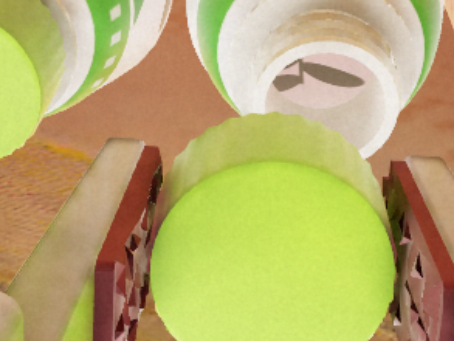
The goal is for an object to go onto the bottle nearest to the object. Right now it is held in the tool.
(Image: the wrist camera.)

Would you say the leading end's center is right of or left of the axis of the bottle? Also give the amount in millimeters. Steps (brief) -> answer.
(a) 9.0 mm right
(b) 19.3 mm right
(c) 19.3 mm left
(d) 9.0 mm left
Leading end at (269, 220), bottle at (325, 107)
Gap along the axis ≈ 33.6 mm
Pushed straight on, it lands at (271, 106)
Its miss has a component of 53.3 px left
Scale that way ≈ 5.9 px/mm
Offset = 53.3 / 5.9 = 9.0 mm
Final answer: d

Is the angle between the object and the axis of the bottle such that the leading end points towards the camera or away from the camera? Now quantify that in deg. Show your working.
Leading end at (269, 220)
10 mm back along its center line: (271, 253)
If it were straight, that would be at (269, 265)
The difference has a component of 10.9 px towards the camera
At about 6.34 px/mm, that's 10.9 / 6.34 = 1.7 mm
Its tail end leans asin(1.7 / 10) = 10° that way, so its leading end points away from the camera
Final answer: Away, 10 degrees

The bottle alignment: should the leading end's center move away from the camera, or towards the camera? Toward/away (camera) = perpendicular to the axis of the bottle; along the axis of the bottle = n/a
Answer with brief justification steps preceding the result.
Leading end at (269, 220), bottle at (325, 107)
Gap along the axis ≈ 33.6 mm
Pushed straight on, it lands at (271, 106)
Its miss has a component of 3.7 px towards the camera
Scale that way ≈ 5.2 px/mm
Offset = 3.7 / 5.2 = 0.7 mm
Final answer: Away

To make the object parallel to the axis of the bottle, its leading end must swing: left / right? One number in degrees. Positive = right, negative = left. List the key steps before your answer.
Leading end at (269, 220)
10 mm back along its center line: (271, 253)
If it were straight, that would be at (269, 265)
The difference has a component of 2.6 px right
At about 7.82 px/mm, that's 2.6 / 7.82 = 0.3 mm
Its tail end leans asin(0.3 / 10) = 2° that way, so its leading end points left
Final answer: 2

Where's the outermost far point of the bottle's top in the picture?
(326, 170)

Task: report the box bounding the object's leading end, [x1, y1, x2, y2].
[155, 111, 384, 321]

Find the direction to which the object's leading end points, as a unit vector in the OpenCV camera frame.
[0.03, -0.30, 0.95]

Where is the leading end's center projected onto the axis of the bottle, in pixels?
(335, 222)

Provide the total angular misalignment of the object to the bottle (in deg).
10 degrees
